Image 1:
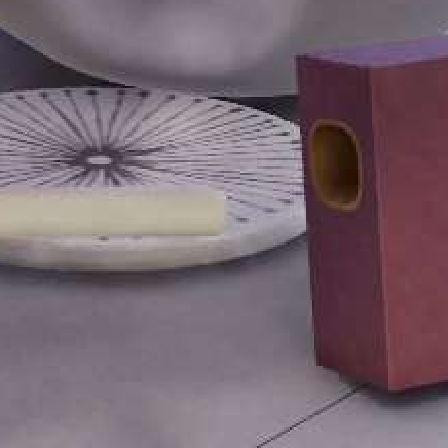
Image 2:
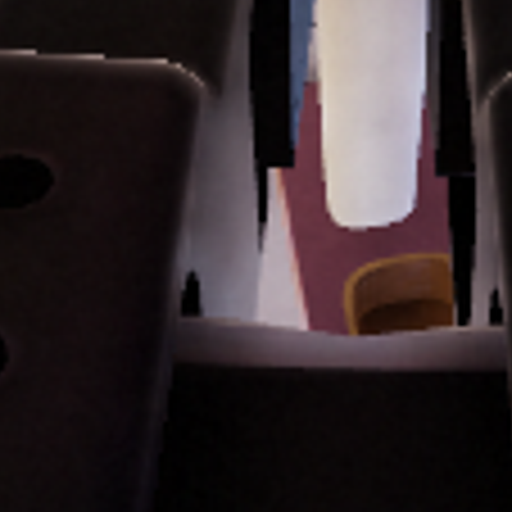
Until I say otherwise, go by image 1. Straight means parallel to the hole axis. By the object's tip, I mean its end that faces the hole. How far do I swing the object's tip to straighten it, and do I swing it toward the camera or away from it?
2°, toward the camera
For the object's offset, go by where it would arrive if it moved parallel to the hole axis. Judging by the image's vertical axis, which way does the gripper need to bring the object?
Up
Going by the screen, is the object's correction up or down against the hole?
The correction is up on the screen.
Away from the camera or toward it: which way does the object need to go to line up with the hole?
away
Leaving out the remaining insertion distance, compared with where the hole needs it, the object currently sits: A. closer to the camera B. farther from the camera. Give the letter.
A
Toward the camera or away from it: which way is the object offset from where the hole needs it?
Toward
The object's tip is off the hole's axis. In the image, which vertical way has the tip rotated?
Down
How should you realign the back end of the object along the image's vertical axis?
Tilt it down
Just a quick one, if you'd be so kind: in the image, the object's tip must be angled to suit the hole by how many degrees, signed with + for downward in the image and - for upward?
-7°
